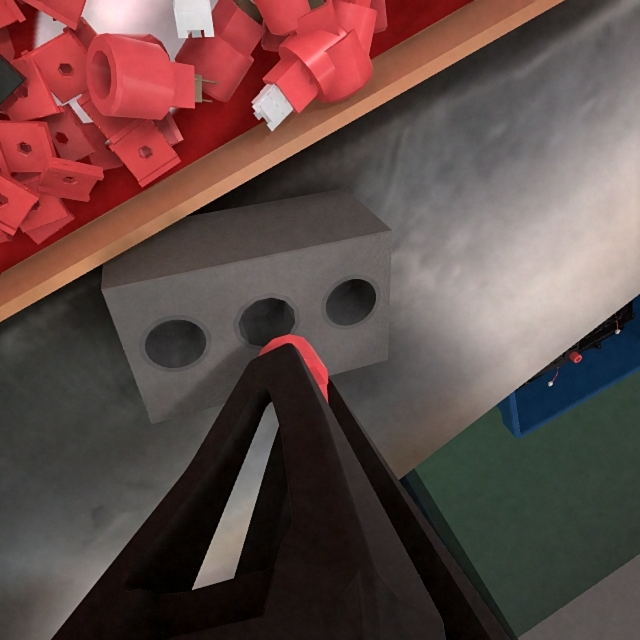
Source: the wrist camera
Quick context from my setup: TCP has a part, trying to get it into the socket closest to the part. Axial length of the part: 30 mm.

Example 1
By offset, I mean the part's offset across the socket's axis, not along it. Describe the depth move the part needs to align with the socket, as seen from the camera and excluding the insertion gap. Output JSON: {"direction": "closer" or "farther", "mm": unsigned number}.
{"direction": "closer", "mm": 4}
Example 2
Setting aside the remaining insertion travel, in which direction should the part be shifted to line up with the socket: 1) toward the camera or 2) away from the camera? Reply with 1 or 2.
1
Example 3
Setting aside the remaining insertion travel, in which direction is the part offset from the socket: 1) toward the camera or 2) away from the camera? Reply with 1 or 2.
2
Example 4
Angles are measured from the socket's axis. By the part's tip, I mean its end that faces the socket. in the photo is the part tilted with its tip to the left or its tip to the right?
left
